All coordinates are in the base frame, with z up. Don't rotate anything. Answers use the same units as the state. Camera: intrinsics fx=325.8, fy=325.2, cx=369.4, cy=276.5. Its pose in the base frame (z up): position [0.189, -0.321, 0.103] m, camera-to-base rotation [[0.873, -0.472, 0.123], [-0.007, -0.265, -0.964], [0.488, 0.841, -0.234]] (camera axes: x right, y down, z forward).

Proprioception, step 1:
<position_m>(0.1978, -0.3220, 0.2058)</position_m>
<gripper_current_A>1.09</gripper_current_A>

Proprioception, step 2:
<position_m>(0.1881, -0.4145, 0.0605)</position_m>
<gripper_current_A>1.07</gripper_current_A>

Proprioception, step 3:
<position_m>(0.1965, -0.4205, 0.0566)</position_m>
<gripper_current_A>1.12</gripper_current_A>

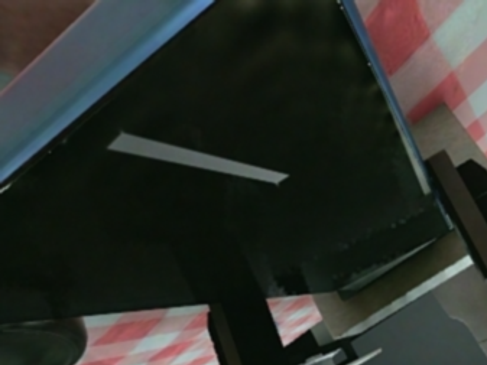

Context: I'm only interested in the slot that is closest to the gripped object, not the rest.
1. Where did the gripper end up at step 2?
(0.1881, -0.4145, 0.0605)

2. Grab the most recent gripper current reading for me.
1.12 A

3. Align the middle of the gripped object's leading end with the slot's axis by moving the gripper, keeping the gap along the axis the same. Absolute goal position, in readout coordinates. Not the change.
(0.1980, -0.4199, 0.0597)
